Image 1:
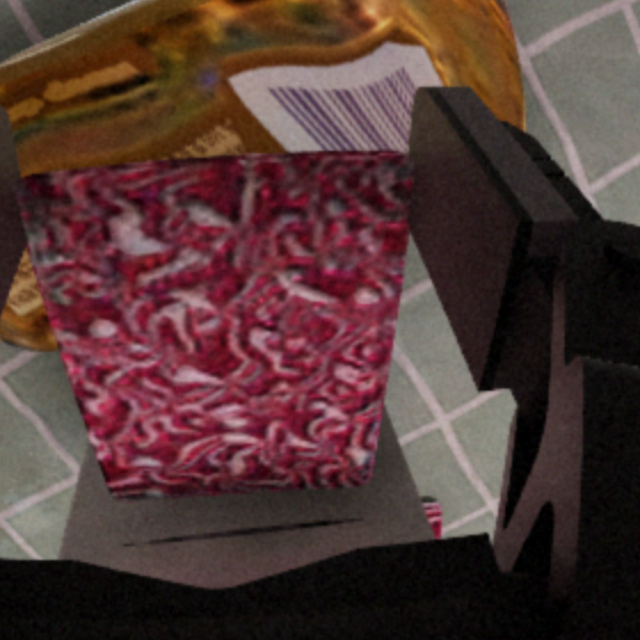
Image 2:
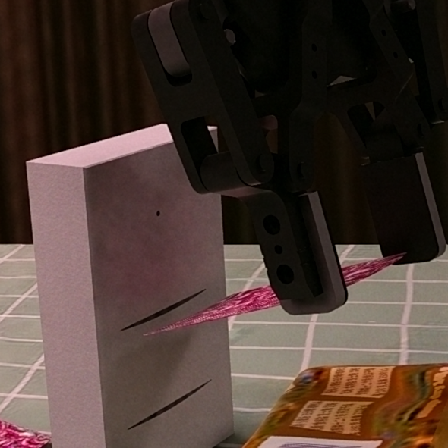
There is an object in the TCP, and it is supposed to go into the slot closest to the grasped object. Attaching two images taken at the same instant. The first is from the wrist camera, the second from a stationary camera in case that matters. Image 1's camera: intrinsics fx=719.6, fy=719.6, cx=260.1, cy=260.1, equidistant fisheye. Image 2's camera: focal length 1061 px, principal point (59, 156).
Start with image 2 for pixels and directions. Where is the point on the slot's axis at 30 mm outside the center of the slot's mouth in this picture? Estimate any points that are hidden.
(227, 323)

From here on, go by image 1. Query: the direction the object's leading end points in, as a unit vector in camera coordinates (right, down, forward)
[0.03, 0.75, 0.66]

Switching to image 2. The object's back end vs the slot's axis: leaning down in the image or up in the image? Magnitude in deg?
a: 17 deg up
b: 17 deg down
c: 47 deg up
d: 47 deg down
a

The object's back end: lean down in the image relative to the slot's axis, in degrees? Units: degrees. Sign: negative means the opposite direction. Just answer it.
-17

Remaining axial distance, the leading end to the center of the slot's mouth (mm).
11.3 mm

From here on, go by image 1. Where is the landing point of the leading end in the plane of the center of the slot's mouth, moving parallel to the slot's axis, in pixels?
(247, 531)

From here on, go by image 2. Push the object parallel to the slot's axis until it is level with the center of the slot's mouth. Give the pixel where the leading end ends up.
(164, 311)

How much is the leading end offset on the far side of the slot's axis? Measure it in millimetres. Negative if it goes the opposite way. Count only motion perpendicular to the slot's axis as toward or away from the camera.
-0.2

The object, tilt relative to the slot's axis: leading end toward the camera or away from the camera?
Away

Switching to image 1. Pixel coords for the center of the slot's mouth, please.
(246, 531)

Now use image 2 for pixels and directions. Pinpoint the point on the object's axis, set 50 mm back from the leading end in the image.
(285, 293)

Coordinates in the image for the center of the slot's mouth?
(165, 311)

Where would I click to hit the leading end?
(187, 315)

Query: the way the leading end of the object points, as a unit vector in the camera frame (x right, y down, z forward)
[-0.62, 0.27, 0.74]

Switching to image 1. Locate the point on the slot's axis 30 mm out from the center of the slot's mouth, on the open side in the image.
(229, 425)

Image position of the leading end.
(241, 494)
